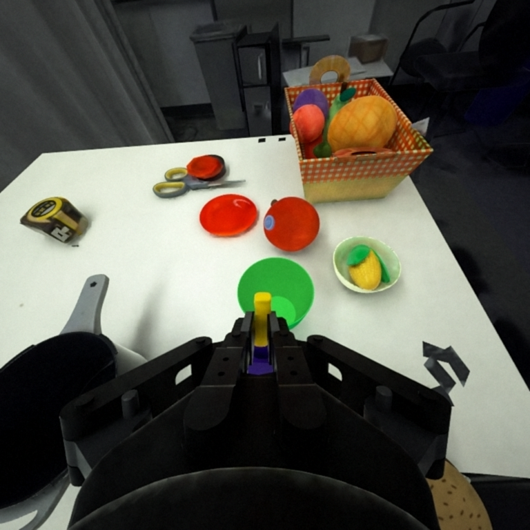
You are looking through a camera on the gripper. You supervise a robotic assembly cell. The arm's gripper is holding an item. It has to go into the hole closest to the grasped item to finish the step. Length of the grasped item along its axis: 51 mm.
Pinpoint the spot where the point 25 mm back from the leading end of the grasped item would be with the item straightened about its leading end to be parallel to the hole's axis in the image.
x=262, y=319
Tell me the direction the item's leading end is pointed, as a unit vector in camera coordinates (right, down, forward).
[-0.04, 0.85, 0.53]
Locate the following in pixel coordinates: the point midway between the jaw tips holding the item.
x=260, y=326
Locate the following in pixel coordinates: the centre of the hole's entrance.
x=261, y=353
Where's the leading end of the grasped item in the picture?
x=260, y=342
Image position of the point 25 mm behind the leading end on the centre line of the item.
x=261, y=321
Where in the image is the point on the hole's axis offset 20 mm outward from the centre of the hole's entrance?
x=263, y=336
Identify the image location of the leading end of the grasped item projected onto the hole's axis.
x=262, y=342
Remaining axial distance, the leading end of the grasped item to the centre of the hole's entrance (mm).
13.3 mm
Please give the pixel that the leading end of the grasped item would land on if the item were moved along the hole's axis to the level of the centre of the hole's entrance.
x=259, y=353
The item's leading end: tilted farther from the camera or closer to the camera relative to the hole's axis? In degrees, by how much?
5° farther
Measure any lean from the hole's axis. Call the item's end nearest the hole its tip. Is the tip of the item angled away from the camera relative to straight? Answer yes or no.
yes
